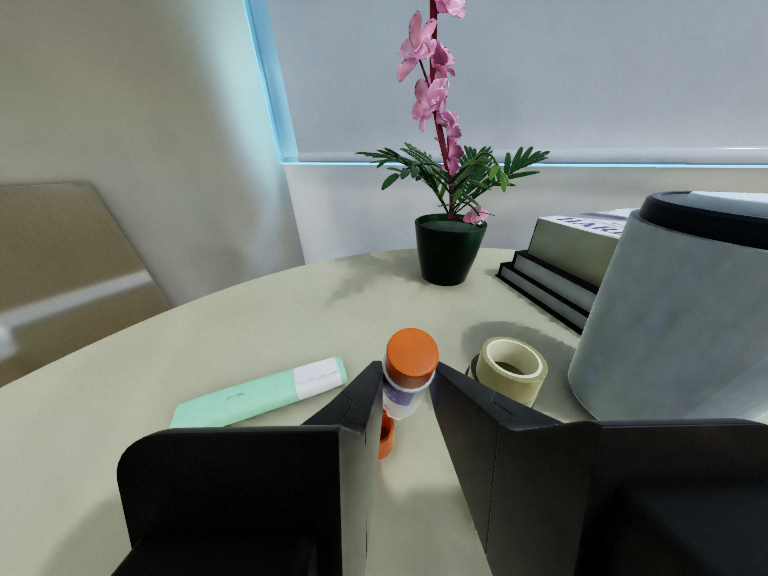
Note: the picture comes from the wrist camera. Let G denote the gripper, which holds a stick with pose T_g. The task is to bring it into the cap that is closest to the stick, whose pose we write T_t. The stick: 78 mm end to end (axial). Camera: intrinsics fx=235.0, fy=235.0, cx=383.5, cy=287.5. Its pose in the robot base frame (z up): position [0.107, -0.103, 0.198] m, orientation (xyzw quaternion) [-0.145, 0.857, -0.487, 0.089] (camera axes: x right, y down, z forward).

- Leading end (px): (397, 404)
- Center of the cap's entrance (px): (376, 424)
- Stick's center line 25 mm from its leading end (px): (400, 393)
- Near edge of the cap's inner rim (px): (375, 441)
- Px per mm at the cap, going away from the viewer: 1.7
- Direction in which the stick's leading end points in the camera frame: [-0.03, 0.63, 0.78]
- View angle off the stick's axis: 13°
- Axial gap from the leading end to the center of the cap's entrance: 7.9 mm
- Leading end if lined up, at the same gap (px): (375, 416)
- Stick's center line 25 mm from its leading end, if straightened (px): (398, 376)
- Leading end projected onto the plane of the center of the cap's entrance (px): (397, 412)

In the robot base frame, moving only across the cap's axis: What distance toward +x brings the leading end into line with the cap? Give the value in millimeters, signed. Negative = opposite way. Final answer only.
+9.5

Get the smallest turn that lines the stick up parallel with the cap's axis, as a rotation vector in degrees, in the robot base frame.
[19, 9, 0]

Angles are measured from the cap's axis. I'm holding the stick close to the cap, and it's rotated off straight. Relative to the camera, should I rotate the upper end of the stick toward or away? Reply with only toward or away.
away

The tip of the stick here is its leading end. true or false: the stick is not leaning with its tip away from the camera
false

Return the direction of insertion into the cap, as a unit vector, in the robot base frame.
[0.00, 0.00, -1.00]

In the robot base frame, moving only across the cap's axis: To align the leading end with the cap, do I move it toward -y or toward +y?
+y

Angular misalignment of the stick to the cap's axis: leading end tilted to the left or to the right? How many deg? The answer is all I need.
2° left

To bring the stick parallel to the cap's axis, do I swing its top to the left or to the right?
Left

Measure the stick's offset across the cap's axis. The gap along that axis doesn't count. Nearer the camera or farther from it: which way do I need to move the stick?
Nearer the camera.

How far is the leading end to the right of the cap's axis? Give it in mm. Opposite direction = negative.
+12.7

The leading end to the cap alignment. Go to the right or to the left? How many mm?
12.7 mm left

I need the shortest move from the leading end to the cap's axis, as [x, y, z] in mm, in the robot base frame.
[9.5, 11.3, 0.0]
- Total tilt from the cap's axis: 21°
